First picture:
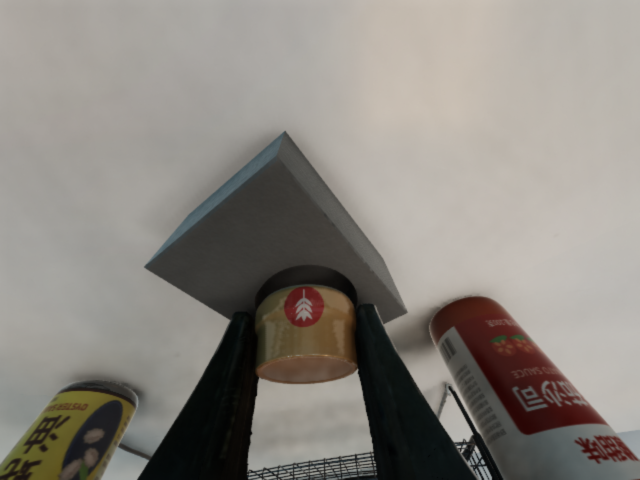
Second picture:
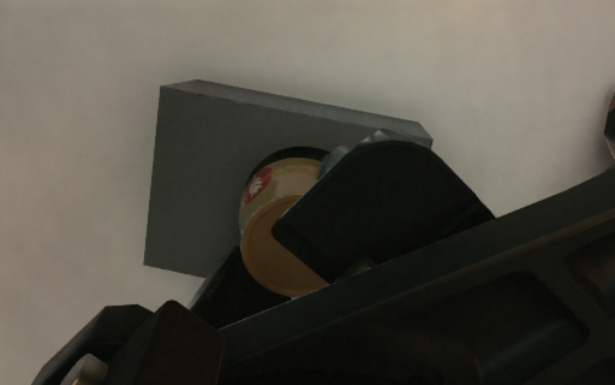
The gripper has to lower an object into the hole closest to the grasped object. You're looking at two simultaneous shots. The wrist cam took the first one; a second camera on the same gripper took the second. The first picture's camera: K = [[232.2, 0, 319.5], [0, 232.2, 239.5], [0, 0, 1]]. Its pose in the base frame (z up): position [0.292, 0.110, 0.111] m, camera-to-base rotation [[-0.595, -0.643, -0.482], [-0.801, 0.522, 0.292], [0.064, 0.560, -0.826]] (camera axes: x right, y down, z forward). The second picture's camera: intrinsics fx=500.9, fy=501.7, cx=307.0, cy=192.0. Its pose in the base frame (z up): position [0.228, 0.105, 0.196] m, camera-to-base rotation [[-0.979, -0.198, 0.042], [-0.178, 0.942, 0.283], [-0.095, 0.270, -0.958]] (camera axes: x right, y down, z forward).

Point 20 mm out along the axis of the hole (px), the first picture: (308, 353)
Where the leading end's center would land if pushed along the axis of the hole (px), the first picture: (306, 301)
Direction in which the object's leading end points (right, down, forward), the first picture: [-0.05, -0.72, 0.69]
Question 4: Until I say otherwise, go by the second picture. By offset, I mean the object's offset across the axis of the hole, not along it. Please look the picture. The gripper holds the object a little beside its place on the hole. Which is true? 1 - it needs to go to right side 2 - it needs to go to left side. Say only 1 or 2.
1
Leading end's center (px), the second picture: (299, 211)
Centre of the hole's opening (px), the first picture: (307, 304)
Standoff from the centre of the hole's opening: 3.8 mm
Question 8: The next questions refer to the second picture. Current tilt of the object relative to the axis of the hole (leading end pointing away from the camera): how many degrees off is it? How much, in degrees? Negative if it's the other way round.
-7
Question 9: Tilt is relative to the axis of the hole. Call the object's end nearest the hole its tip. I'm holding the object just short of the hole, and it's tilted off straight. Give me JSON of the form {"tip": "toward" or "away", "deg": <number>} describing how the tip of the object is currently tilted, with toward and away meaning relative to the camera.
{"tip": "toward", "deg": 7}
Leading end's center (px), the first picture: (306, 309)
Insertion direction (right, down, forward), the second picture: [0.10, -0.27, 0.96]
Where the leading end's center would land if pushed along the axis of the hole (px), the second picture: (300, 207)
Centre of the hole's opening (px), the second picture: (305, 210)
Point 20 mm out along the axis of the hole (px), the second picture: (297, 233)
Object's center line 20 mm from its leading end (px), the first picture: (307, 367)
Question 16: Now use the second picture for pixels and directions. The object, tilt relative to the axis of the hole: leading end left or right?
Left
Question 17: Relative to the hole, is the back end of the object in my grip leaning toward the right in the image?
Yes
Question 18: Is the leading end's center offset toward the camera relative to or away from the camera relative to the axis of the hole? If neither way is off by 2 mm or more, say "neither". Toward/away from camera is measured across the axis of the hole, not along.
neither
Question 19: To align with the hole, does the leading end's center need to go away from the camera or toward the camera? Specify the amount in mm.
Away, 0.5 mm
